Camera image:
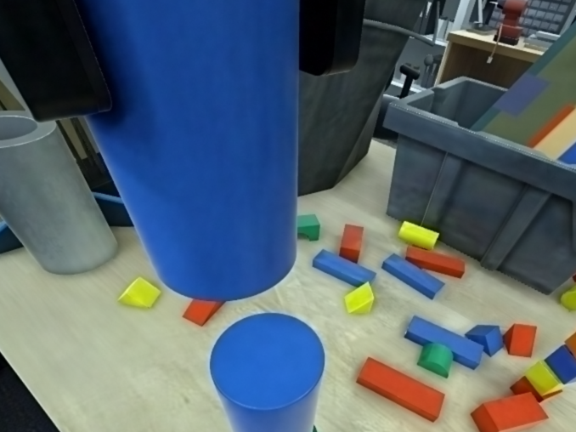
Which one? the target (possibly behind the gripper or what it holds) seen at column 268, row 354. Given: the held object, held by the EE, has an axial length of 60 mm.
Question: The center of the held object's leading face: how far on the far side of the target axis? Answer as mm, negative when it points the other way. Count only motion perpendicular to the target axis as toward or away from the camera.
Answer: 12
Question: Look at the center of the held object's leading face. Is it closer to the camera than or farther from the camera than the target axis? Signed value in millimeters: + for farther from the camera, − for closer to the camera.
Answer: 12
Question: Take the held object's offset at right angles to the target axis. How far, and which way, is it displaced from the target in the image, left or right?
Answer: 6 mm left
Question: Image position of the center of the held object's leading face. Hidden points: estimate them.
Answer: [228, 252]
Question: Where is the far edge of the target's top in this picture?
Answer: [261, 311]
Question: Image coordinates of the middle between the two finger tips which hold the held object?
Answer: [197, 75]
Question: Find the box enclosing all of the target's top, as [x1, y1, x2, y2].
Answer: [209, 311, 325, 409]
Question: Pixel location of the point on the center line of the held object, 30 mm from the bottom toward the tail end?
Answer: [193, 83]
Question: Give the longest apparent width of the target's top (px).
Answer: 117 px
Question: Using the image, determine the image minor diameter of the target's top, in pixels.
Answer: 98 px
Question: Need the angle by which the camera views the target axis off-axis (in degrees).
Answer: 32°
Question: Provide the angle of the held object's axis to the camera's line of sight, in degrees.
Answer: 52°
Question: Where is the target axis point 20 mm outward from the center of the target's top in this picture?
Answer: [265, 303]
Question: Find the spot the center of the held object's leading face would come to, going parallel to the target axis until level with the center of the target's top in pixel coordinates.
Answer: [240, 322]
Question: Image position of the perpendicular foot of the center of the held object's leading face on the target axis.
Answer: [263, 287]
